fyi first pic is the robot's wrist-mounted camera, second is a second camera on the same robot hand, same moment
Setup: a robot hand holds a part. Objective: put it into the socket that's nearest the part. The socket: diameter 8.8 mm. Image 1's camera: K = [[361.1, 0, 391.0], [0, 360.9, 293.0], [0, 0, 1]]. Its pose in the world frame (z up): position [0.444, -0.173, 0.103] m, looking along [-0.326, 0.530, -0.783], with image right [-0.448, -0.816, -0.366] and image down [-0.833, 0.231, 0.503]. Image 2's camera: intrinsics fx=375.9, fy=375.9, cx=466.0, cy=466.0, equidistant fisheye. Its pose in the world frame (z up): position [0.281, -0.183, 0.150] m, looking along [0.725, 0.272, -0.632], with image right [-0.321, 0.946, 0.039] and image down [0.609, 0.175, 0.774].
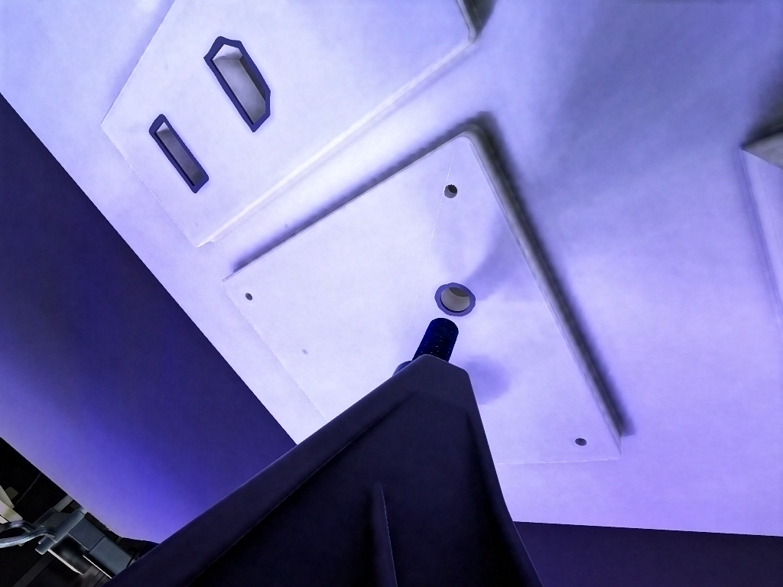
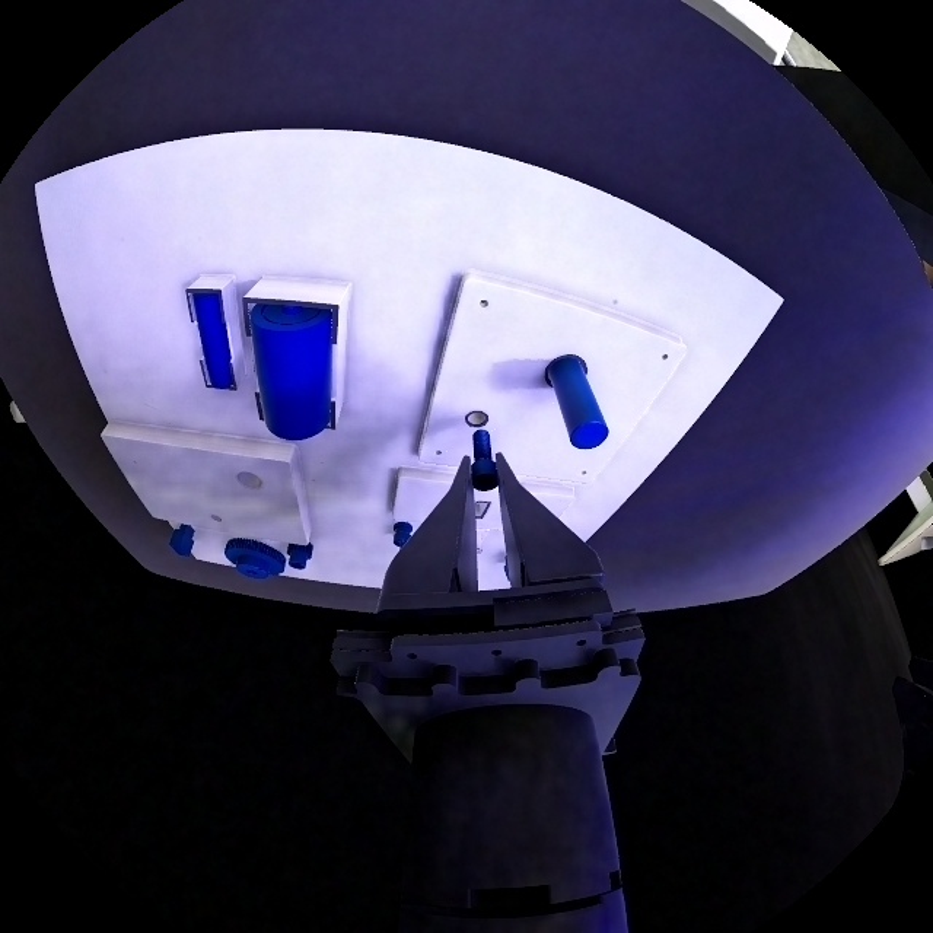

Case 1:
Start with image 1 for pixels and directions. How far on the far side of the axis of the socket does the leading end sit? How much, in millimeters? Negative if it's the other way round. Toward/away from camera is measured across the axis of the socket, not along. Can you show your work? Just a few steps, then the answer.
Image 1: leading end at [443, 329], socket at [454, 300]
Image 2: leading end at [481, 435], socket at [476, 419]
Let g be the gap along the axis, d the offset away from image 1's camera, and s the offset to the right in image 1
s ≈ 0.4 mm
In image 1 it looks 8.3 mm out along the axis: 0.57 g + 0.82 d = 8.3
In image 2 it looks 7.7 mm out along the axis: 0.69 g - 0.29 d - 0.66 s = 7.7
Solving: g = 12.2 mm, d = 1.6 mm
Answer: 1.6

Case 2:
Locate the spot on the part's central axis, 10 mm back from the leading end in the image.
[433, 352]

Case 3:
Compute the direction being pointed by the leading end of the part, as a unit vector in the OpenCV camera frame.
[0.37, -0.52, 0.77]

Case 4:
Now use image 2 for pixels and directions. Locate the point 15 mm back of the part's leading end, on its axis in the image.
[483, 459]

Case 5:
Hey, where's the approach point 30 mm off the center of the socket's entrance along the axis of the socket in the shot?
[480, 465]

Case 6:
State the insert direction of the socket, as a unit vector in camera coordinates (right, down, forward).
[-0.04, -0.77, 0.63]

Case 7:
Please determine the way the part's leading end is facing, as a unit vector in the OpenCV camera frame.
[-0.05, -0.77, 0.64]

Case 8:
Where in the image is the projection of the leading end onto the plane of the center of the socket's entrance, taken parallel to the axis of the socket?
[479, 417]

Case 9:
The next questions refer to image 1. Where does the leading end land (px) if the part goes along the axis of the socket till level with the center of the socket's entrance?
[454, 305]

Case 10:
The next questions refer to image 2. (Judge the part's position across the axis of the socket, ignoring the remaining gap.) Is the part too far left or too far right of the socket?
right

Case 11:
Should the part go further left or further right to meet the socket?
left
